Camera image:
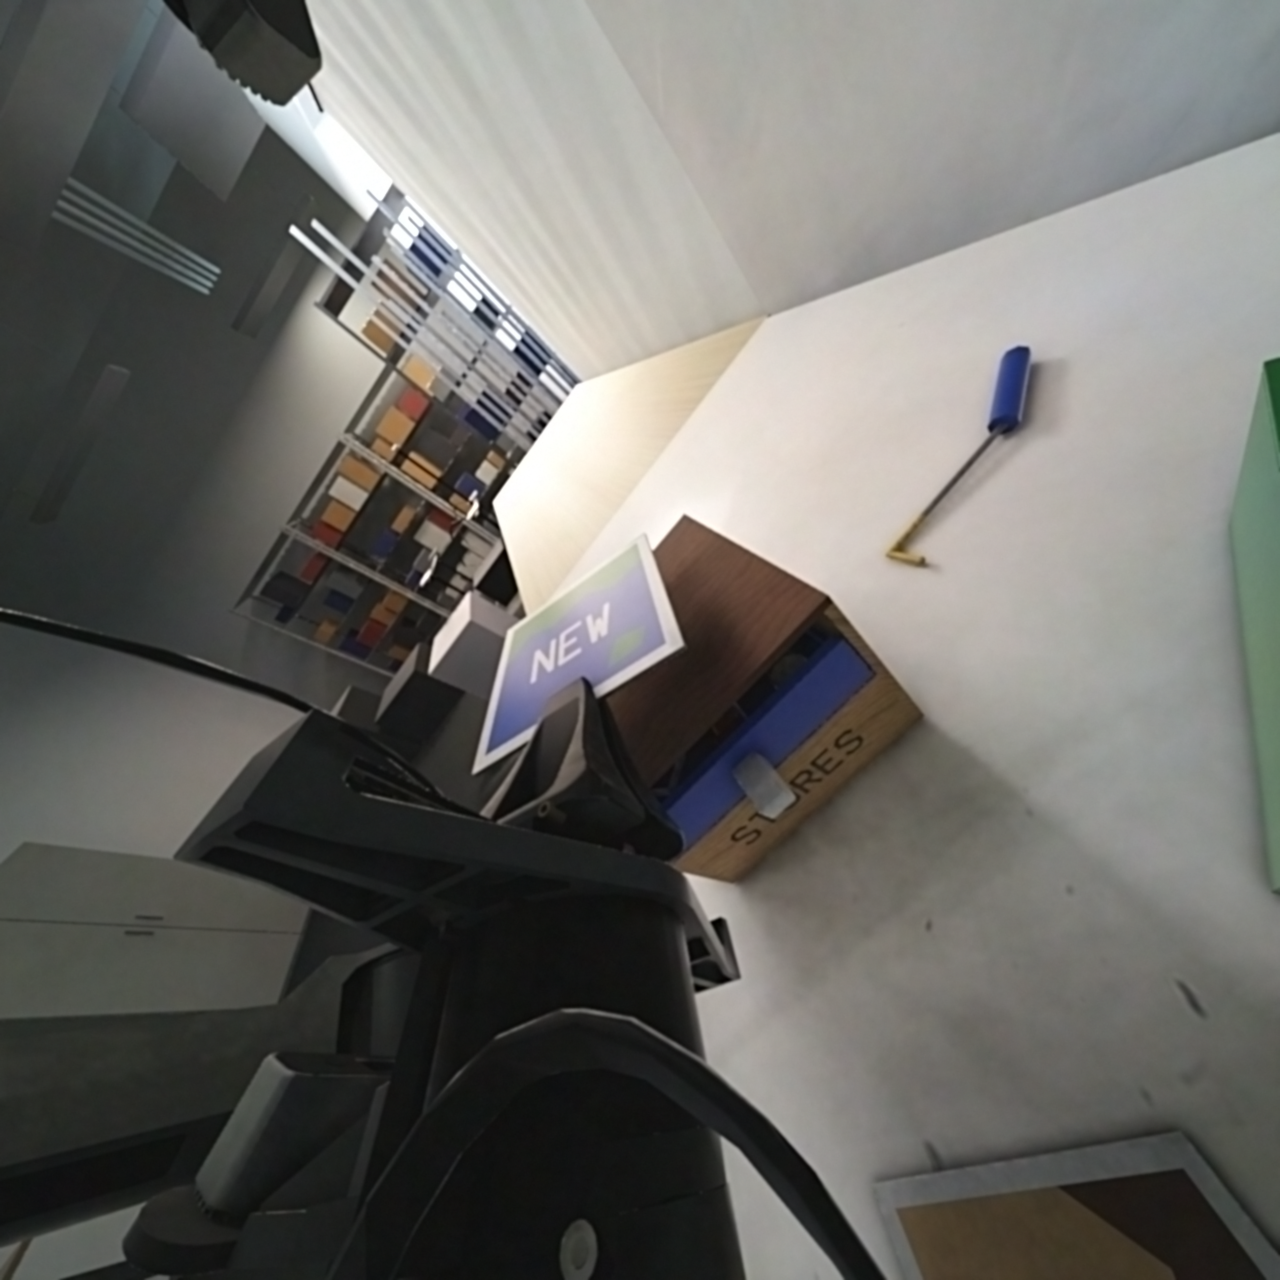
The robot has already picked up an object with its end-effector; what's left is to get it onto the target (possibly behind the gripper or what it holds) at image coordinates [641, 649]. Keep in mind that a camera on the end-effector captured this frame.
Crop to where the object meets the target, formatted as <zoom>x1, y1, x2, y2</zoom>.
<zoom>390, 480, 1150, 1240</zoom>
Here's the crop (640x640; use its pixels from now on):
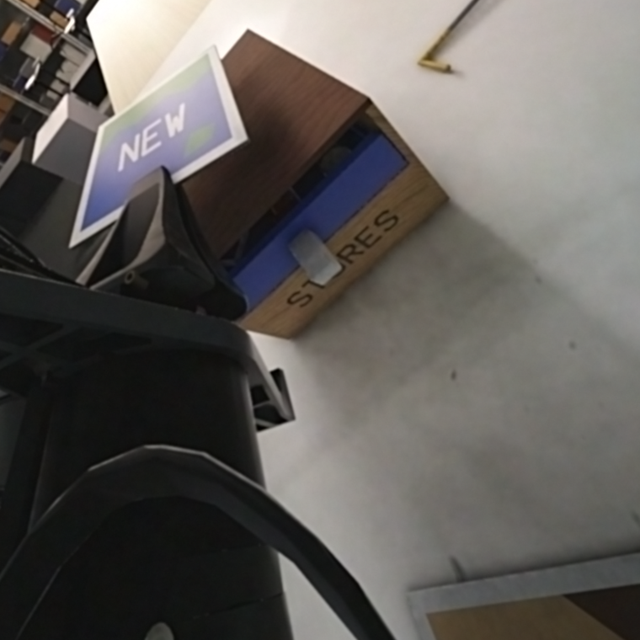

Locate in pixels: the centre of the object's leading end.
[155, 133]

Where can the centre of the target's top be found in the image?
[211, 143]

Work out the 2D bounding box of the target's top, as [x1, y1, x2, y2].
[129, 26, 371, 311]

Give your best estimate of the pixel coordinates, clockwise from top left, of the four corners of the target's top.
[248, 26], [371, 97], [158, 311], [129, 166]

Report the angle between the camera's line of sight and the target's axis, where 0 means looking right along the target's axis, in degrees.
55°

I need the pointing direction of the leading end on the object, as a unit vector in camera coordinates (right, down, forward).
[0.57, 0.62, 0.55]

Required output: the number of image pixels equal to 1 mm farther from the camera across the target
0.8

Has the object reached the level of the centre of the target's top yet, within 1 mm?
no

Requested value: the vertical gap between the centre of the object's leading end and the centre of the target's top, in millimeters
45 mm

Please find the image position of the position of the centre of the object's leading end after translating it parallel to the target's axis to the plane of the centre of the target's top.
[204, 163]

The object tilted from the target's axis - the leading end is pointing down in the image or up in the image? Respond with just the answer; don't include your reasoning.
down

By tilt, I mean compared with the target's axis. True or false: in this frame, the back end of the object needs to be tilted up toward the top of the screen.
False

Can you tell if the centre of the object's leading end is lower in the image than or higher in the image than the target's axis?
lower

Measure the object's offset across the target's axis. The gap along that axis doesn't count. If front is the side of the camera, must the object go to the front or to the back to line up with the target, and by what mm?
To the back, 5 mm.

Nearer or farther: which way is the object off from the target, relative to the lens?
Nearer

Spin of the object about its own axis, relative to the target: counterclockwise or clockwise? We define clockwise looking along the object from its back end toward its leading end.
clockwise

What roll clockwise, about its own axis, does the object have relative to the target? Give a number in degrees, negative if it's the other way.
12
